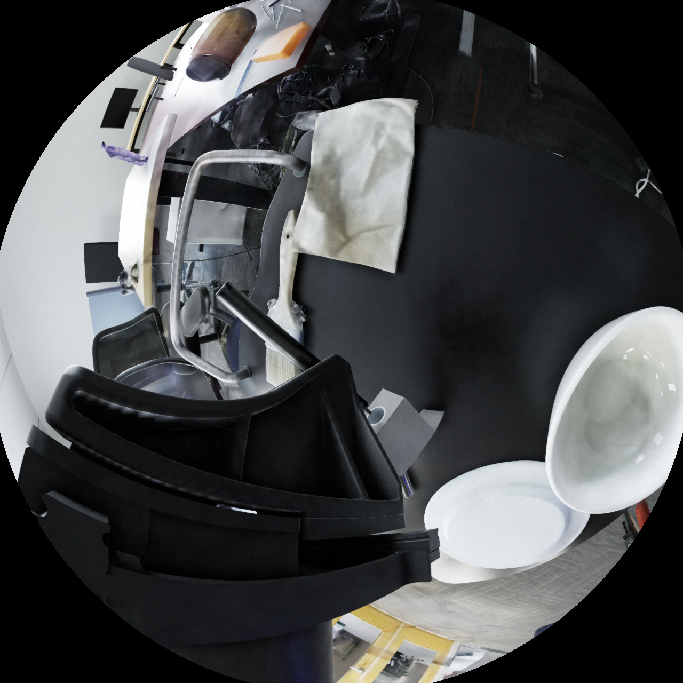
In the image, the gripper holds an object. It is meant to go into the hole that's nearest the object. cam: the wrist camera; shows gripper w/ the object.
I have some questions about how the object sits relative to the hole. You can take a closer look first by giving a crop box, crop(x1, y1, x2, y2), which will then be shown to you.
crop(320, 370, 420, 470)
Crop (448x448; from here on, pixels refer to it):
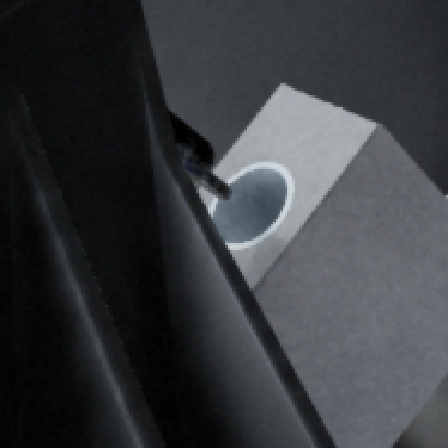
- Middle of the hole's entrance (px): [249, 205]
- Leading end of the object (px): [229, 196]
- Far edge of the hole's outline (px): [228, 186]
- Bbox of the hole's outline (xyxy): [212, 168, 287, 243]
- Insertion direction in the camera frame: [0.62, 0.67, 0.40]
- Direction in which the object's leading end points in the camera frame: [0.63, 0.61, 0.47]
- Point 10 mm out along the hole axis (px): [208, 168]
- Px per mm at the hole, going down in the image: 7.1

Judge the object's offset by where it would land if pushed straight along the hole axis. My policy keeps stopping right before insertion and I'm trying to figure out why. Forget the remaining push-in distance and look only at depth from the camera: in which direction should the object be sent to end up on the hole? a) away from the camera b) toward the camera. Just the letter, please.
a

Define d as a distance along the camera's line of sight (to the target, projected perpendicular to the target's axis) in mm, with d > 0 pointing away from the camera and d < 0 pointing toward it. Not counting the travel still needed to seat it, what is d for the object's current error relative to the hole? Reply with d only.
-4.0

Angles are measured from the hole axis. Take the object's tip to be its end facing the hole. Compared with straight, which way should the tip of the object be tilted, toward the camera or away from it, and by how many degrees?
Toward the camera, 4°

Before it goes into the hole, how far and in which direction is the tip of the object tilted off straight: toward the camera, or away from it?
4° away from the camera
